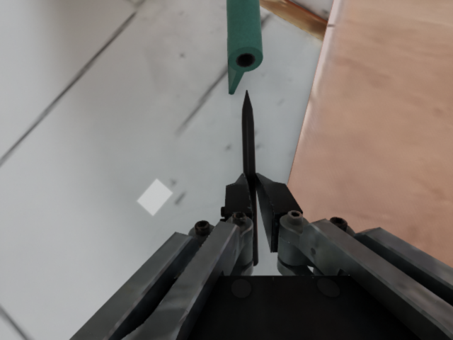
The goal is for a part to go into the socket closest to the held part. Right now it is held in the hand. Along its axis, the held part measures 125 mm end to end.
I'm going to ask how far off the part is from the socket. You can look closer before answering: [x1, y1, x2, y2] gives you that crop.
[190, 20, 300, 130]
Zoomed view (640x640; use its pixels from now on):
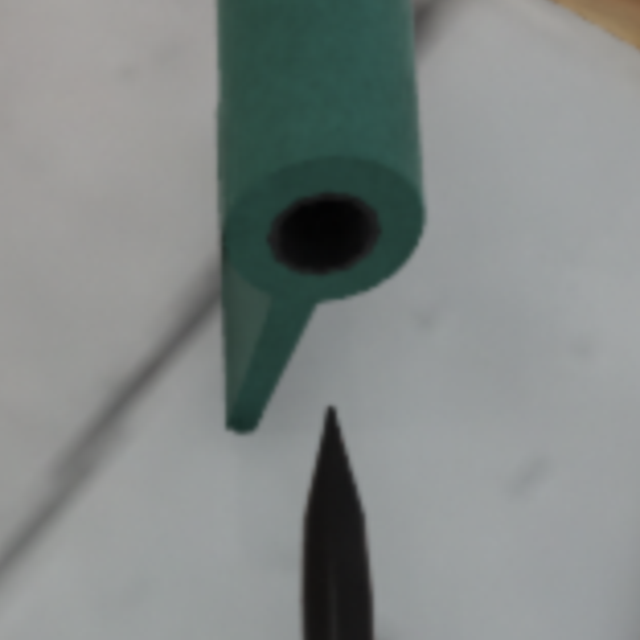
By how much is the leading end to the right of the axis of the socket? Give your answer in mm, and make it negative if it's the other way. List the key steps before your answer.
Leading end at (330, 407), socket at (323, 235)
Gap along the axis ≈ 22.6 mm
Pushed straight in, it lands at (322, 246)
Its miss has a component of 1.7 px to the left
Scale that way ≈ 7.93 px/mm
Offset = 1.7 / 7.93 = 0.2 mm
Answer: -0.2
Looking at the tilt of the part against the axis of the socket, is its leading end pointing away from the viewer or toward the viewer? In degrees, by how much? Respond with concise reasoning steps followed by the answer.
If it were straight, the part would be seen about 58° from end-on
It's seen about 67° from end-on
Its rear end leans 67 - 58 = 9° away from the viewer, so its leading end points toward the viewer
Answer: 9° toward
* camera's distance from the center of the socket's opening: 16.0 cm
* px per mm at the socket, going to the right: 8.0
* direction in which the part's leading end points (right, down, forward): [-0.03, -1.00, 0.01]
